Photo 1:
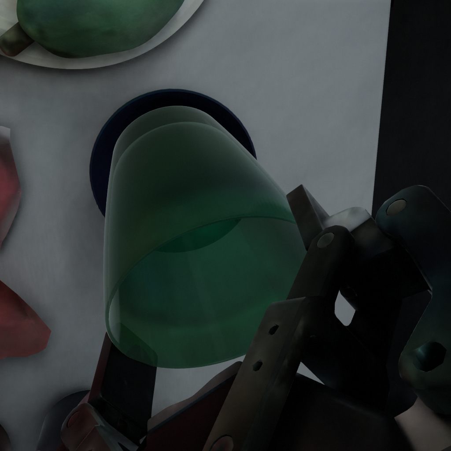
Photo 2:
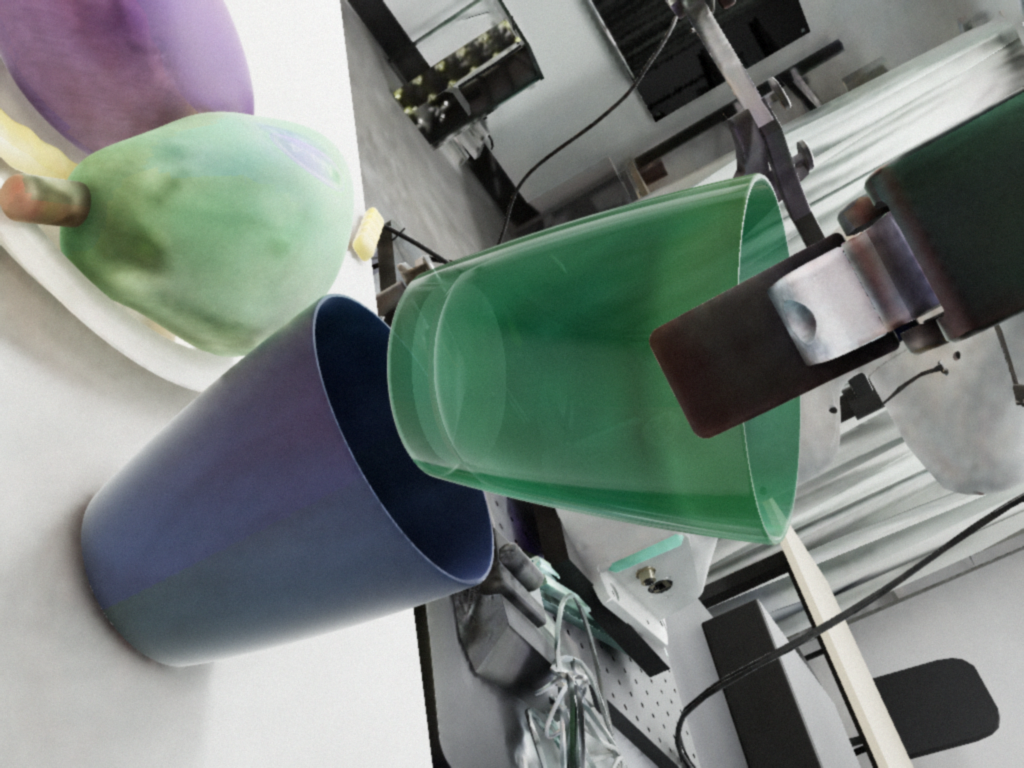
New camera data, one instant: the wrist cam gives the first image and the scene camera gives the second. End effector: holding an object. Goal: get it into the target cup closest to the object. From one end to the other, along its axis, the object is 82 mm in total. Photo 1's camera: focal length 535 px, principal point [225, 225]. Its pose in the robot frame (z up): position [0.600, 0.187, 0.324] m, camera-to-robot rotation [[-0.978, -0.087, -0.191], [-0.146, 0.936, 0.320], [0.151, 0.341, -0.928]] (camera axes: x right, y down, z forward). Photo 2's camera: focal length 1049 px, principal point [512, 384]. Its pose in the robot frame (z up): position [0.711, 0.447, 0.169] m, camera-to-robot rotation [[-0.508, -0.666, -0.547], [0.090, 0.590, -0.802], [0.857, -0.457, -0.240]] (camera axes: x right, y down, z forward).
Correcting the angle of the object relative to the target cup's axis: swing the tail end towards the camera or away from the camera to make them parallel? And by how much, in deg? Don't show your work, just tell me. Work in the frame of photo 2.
12° away

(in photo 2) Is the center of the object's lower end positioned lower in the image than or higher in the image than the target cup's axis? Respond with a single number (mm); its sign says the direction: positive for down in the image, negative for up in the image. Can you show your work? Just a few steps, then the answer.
Leading end at [436, 374], target cup at [407, 436]
Gap along the axis ≈ 11.6 mm
Pushed straight in, it lands at [397, 395]
Its miss has a component of 40.5 px up in the image
Scale that way ≈ 4.07 px/mm
Offset = 40.5 / 4.07 = 10.0 mm
Answer: -10.0

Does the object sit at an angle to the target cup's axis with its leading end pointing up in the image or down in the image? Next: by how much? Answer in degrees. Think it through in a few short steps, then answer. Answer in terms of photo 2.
Leading end at [436, 374]
50 mm back along its center line: [632, 365]
If it were straight, that would be at [615, 276]
The difference has a component of 85.2 px down in the image
At about 4.33 px/mm, that's 85.2 / 4.33 = 19.7 mm
Its tail end leans asin(19.7 / 50) = 23° that way, so its leading end points up in the image
Answer: 23° up

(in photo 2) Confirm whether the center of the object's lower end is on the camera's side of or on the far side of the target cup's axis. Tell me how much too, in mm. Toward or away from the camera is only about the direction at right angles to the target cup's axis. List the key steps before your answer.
Photo 2: leading end at [436, 374], target cup at [407, 436]
Photo 1: leading end at [170, 155], target cup at [175, 174]
Let g be the gap along the axis, d the offset away from photo 2's camera, and s the offset downward in photo 2
s ≈ -10.0 mm
In photo 2 it looks 13.3 mm out along the axis: 0.94 g + 0.35 d + 0.01 s = 13.3
In photo 1 it looks -0.2 mm across the axis (right is positive): 0.8 d + 0.6 s = -0.2
Solving: g = 11.6 mm, d = 7.2 mm
Answer: 7.2 mm to the far side
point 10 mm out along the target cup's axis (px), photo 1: [177, 180]
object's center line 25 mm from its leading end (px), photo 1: [184, 191]
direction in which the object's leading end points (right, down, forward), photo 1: [-0.30, -0.68, 0.67]
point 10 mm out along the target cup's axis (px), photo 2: [442, 417]
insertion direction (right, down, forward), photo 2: [-0.86, 0.46, 0.24]
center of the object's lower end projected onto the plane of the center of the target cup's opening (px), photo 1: [168, 149]

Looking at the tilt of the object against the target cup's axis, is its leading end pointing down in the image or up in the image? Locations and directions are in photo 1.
up

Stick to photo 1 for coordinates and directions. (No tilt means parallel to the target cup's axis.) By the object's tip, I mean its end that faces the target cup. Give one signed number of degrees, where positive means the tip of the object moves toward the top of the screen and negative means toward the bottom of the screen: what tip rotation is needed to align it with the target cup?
-24
